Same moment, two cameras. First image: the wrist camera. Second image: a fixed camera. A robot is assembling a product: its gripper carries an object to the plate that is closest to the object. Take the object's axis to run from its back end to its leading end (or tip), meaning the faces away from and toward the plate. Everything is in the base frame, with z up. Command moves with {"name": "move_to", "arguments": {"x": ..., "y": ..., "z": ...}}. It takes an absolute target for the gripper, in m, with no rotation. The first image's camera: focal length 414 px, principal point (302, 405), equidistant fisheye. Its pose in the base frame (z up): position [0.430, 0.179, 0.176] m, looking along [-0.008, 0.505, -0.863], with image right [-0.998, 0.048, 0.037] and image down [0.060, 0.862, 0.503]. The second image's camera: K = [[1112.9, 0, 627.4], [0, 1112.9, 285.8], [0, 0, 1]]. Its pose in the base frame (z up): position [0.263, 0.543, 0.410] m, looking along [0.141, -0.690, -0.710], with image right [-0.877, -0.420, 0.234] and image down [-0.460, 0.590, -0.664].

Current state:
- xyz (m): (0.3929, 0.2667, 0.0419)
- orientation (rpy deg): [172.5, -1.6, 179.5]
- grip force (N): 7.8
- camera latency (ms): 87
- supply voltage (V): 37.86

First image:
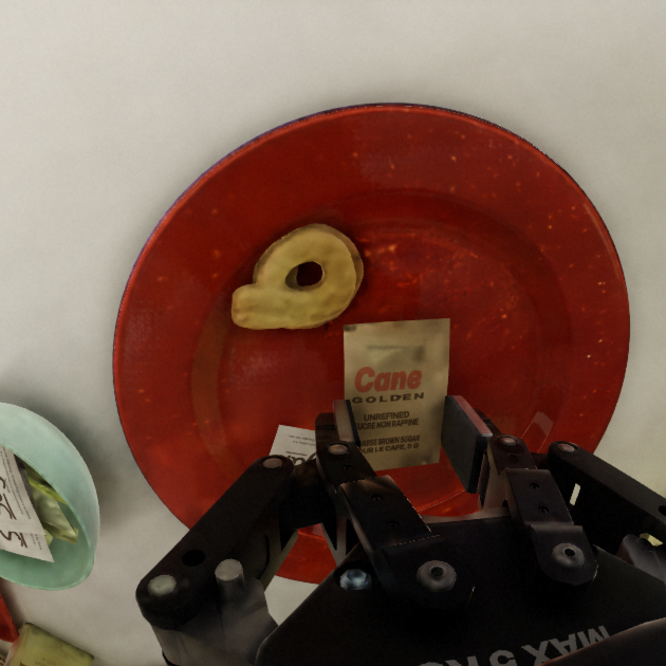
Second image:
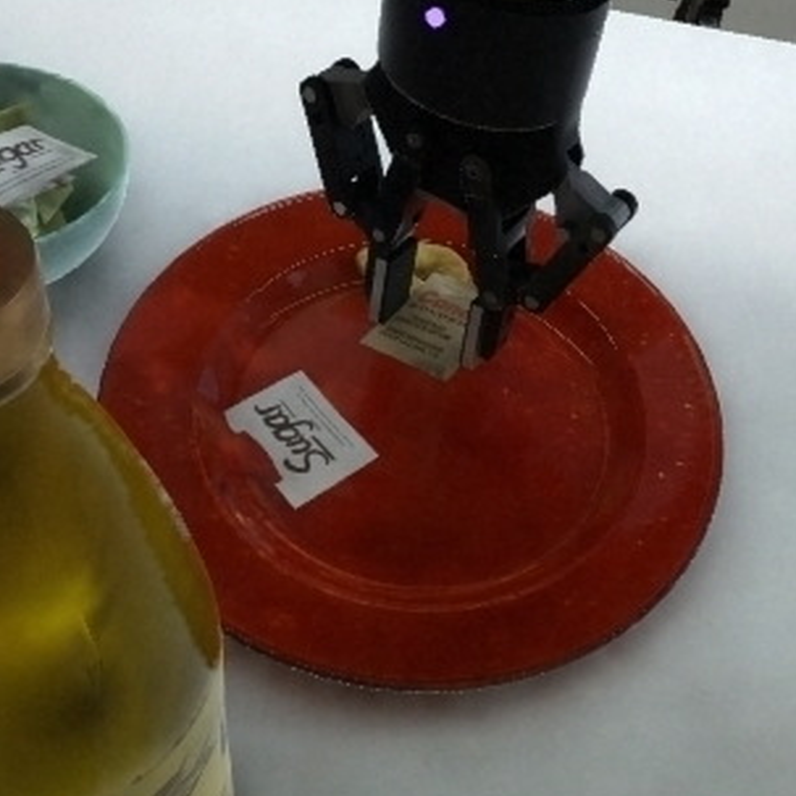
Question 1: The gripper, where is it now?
(0.3929, 0.2667, 0.0419)

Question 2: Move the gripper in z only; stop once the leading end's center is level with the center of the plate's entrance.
{"name": "move_to", "arguments": {"x": 0.3929, "y": 0.2667, "z": 0.0218}}
